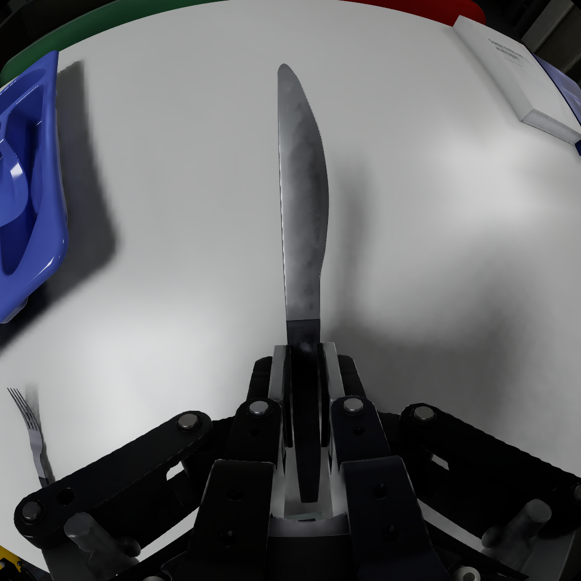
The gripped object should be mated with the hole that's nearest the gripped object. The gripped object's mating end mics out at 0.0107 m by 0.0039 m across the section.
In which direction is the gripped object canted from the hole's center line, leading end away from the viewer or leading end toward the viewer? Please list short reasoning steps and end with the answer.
If it were straight, the gripped object would be seen about 26° from end-on
It's seen about 36° from end-on
Its rear end leans 36 - 26 = 10° away from the viewer, so its leading end points toward the viewer
Final answer: toward
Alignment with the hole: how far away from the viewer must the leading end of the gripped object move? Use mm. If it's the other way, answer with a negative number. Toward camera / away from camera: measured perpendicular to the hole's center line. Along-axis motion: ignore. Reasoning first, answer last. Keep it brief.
Leading end at x=309, y=501, hole at x=306, y=522
Gap along the axis ≈ 25.5 mm
Pushed straight in, it lands at x=309, y=517
Its miss has a component of 5.2 px away from the viewer
Scale that way ≈ 1.29 px/mm
Offset = 5.2 / 1.29 = 4.0 mm
Final answer: -4.0
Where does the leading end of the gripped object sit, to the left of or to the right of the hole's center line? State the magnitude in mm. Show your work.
Leading end at x=309, y=501, hole at x=306, y=522
Gap along the axis ≈ 25.5 mm
Pushed straight in, it lands at x=309, y=517
Its miss has a component of 3.3 px to the right
Scale that way ≈ 1.57 px/mm
Offset = 3.3 / 1.57 = 2.1 mm
Final answer: 2.1 mm right
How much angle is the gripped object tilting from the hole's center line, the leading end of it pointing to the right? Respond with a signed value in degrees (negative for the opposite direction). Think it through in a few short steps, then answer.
Leading end at x=309, y=501
50 mm back along its center line: x=308, y=442
If it were straight, that would be at x=307, y=455
The difference has a component of 0.8 px to the right
At about 2.15 px/mm, that's 0.8 / 2.15 = 0.4 mm
Its rear end leans asin(0.4 / 50) = 0° that way
Final answer: 0
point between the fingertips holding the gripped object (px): x=304, y=364
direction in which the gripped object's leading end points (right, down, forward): [0.05, 0.98, 0.18]
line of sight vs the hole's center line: 22 deg
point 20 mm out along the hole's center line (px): x=306, y=511
